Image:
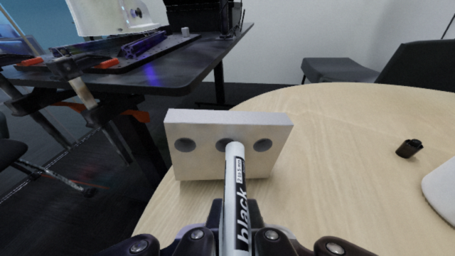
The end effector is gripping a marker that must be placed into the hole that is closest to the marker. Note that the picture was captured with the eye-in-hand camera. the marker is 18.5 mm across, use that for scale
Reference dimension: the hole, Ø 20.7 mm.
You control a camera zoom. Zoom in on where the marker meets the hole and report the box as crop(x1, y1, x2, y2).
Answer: crop(170, 100, 300, 230)
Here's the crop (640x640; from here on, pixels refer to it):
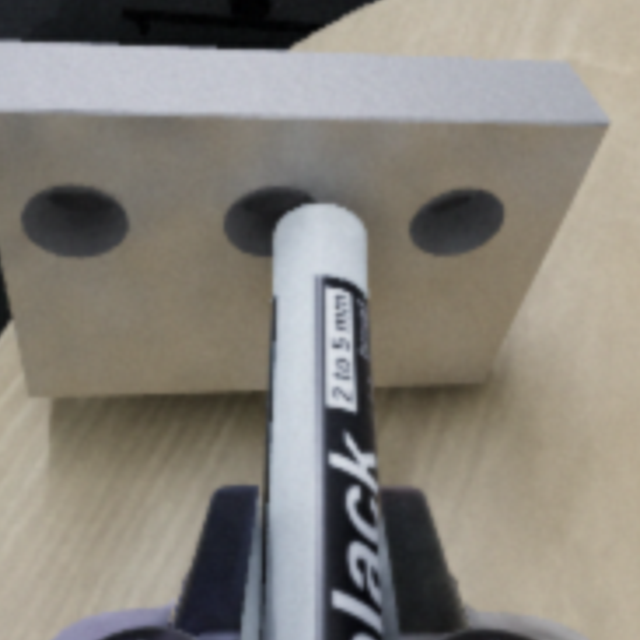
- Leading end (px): (319, 235)
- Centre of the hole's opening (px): (273, 223)
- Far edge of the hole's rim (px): (279, 256)
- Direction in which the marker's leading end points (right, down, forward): [0.04, -0.63, 0.78]
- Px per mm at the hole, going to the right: 4.8
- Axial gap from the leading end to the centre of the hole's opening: 5 mm
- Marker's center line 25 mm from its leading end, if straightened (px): (339, 340)
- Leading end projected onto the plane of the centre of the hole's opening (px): (316, 219)

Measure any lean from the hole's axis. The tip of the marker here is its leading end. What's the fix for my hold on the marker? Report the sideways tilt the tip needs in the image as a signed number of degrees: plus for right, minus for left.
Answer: -8°

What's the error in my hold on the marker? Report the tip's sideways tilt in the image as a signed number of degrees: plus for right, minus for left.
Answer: 8°
